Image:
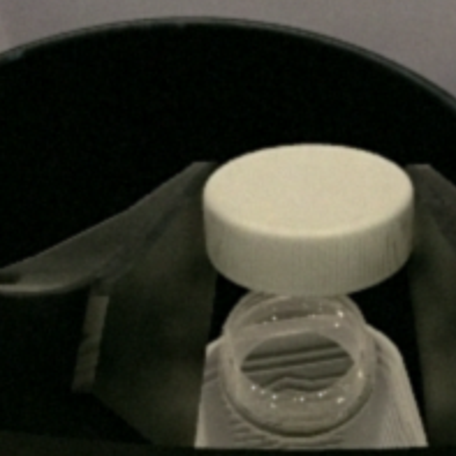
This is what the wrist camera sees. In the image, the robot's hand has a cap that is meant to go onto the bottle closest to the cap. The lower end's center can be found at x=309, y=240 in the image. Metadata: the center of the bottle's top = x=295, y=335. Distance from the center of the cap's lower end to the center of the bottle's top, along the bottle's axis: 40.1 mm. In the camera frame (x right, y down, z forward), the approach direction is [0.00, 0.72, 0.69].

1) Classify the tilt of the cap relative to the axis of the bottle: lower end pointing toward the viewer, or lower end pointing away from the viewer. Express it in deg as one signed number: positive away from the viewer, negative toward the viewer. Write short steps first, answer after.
Lower end at x=309, y=240
10 mm back along its center line: x=308, y=194
If it were straight, that would be at x=308, y=207
The difference has a component of 15.7 px away from the viewer
At about 4.08 px/mm, that's 15.7 / 4.08 = 3.8 mm
Its back end leans asin(3.8 / 10) = 22° that way, so its lower end points toward the viewer
=> -22
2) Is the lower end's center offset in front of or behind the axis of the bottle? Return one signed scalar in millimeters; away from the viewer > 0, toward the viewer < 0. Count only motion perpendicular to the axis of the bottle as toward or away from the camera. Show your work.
Lower end at x=309, y=240, bottle at x=295, y=335
Gap along the axis ≈ 40.1 mm
Pushed straight on, it lands at x=311, y=341
Its miss has a component of 6.8 px toward the viewer
Scale that way ≈ 3.58 px/mm
Offset = 6.8 / 3.58 = 1.9 mm
=> -1.9
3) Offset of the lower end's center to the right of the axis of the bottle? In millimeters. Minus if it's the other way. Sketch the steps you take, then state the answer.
Lower end at x=309, y=240, bottle at x=295, y=335
Gap along the axis ≈ 40.1 mm
Pushed straight on, it lands at x=311, y=341
Its miss has a component of 16.4 px to the right
Scale that way ≈ 4.17 px/mm
Offset = 16.4 / 4.17 = 3.9 mm
=> 3.9
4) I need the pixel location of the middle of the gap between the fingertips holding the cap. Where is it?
x=309, y=156
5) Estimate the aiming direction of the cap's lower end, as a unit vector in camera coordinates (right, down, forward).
[0.01, 0.93, 0.36]
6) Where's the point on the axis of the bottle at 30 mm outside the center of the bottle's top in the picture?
x=290, y=263
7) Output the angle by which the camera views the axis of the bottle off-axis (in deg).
30
